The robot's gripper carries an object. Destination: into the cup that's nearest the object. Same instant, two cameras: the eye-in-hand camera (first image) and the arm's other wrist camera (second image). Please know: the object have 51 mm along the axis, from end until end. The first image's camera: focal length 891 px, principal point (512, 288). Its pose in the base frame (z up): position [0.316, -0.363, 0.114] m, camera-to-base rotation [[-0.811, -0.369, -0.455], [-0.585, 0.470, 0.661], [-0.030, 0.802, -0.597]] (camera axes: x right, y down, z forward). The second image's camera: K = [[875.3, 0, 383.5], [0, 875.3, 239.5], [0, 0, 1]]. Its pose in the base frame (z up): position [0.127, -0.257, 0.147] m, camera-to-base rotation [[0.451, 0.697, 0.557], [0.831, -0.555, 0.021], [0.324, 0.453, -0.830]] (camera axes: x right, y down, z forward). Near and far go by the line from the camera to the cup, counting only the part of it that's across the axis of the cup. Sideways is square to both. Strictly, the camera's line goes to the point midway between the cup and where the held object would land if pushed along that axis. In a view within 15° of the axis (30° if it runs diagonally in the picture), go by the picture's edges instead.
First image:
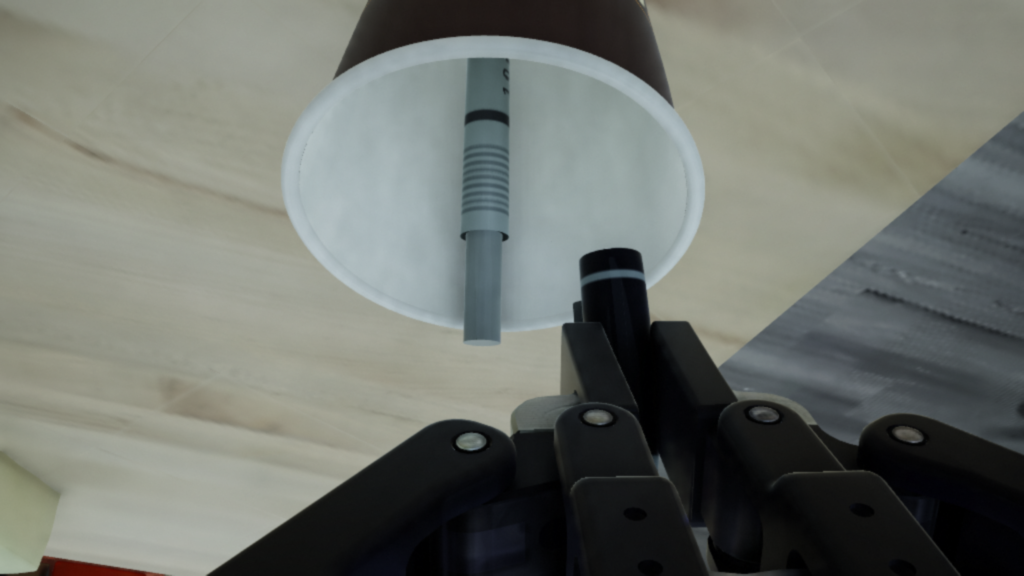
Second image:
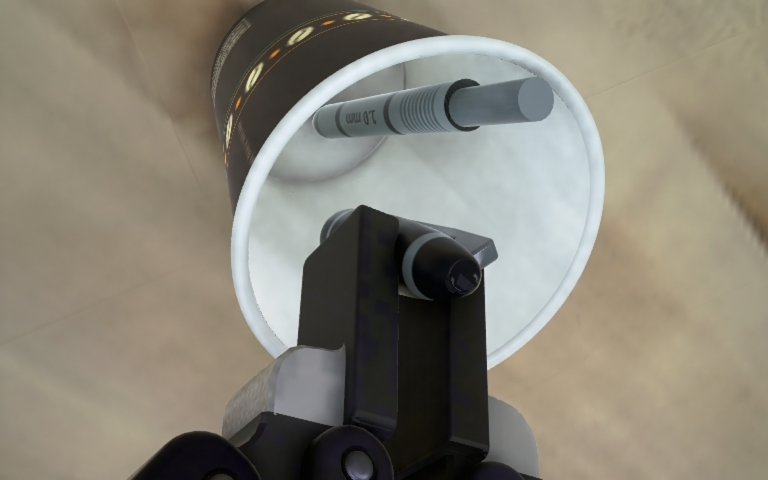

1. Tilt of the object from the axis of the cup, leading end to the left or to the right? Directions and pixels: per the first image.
left
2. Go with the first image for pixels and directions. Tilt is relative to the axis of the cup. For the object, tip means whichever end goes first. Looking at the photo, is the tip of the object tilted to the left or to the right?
To the left.
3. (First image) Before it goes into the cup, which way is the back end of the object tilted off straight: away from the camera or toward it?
The back end is tilted 20.5° away from the camera.
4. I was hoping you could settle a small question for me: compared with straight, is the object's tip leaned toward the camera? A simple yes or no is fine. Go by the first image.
Yes
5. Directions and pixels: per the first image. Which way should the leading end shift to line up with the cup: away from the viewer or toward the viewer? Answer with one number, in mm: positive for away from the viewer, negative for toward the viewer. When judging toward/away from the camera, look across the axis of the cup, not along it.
0.9
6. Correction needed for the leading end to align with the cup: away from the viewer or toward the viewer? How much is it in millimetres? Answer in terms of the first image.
away, 0.9 mm
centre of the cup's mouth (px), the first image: (493, 216)
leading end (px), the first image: (610, 257)
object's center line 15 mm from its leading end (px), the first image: (617, 329)
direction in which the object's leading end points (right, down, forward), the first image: [-0.06, -0.96, 0.28]
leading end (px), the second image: (349, 239)
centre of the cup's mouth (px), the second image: (431, 235)
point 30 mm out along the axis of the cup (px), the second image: (488, 305)
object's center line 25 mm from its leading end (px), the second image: (397, 255)
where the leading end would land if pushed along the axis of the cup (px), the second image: (333, 214)
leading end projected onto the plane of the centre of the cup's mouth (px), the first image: (608, 214)
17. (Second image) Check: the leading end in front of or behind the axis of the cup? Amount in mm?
in front, 19.3 mm
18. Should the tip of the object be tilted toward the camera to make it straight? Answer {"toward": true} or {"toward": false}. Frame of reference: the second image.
{"toward": true}
